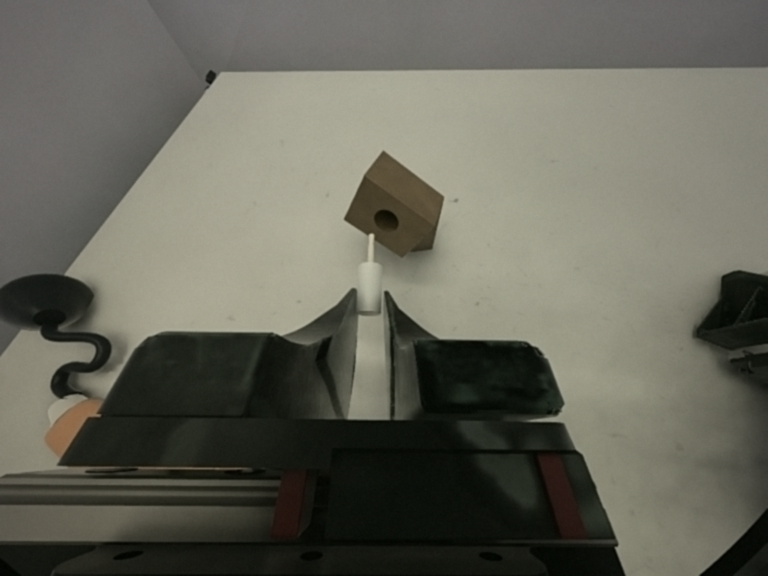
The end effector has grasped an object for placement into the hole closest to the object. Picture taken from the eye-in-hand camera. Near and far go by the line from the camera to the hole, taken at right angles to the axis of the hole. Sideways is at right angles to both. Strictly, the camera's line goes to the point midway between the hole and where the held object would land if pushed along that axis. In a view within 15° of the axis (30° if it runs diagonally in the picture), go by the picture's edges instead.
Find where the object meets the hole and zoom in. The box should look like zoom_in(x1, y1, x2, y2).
zoom_in(270, 160, 440, 330)
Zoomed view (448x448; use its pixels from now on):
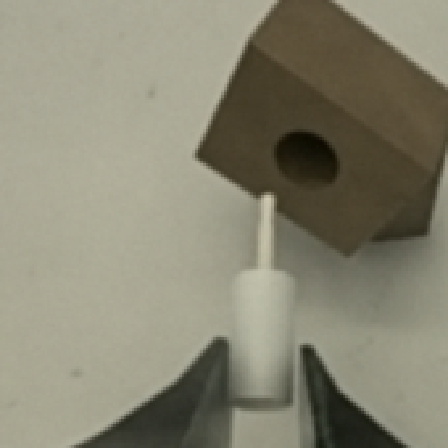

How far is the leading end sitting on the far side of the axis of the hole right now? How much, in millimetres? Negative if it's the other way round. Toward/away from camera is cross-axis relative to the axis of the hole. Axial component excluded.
-1.3

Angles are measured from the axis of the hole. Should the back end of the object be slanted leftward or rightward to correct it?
It should be slanted leftward.

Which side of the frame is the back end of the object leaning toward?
Right

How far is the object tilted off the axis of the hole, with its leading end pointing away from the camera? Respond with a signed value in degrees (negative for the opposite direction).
-11

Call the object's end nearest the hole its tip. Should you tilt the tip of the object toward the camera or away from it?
away

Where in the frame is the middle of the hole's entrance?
[306, 161]

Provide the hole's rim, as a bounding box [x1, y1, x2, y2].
[274, 130, 339, 189]

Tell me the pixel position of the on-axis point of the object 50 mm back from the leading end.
[261, 380]

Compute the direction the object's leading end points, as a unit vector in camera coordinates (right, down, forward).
[0.01, -0.95, 0.31]

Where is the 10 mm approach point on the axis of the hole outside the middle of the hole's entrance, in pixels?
[294, 182]

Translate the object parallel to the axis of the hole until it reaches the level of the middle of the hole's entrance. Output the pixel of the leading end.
[293, 149]

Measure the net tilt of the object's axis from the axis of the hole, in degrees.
25°
